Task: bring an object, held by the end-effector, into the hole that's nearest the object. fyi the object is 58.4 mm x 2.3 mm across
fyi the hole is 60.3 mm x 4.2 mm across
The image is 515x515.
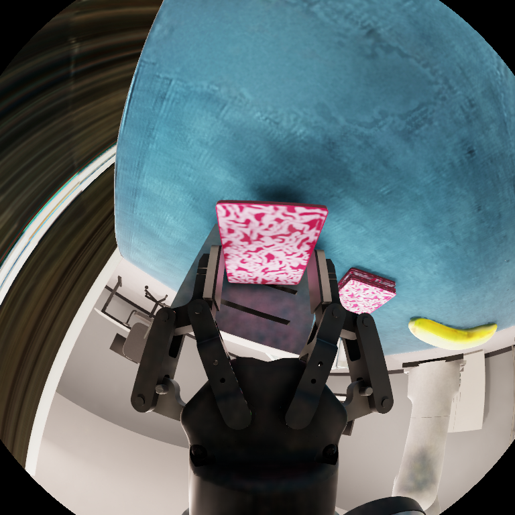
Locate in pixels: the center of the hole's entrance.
[263, 282]
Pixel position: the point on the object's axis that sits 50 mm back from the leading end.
[268, 247]
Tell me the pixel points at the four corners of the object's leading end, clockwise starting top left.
[229, 280], [297, 282], [297, 284], [229, 282]
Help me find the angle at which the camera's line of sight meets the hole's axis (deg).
28 degrees
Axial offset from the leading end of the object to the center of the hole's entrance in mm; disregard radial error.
5 mm
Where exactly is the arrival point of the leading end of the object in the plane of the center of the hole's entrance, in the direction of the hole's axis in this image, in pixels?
[262, 285]
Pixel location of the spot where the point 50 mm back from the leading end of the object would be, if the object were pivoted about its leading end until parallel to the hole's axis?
[274, 247]
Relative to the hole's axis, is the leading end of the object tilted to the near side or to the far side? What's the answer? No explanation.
Far side
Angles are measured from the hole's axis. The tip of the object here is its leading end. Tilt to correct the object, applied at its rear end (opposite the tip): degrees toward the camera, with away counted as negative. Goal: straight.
-2°
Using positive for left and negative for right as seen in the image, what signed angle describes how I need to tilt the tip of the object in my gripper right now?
4°
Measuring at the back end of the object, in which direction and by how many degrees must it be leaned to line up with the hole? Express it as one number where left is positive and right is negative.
-4°
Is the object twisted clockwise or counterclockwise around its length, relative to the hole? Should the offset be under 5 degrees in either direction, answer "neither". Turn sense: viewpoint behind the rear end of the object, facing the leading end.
Counterclockwise
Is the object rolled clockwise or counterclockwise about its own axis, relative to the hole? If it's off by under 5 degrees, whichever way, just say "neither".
Counterclockwise
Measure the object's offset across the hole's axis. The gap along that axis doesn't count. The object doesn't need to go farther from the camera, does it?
Yes, it does.
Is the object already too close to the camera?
Yes
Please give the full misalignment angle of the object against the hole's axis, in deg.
5 degrees
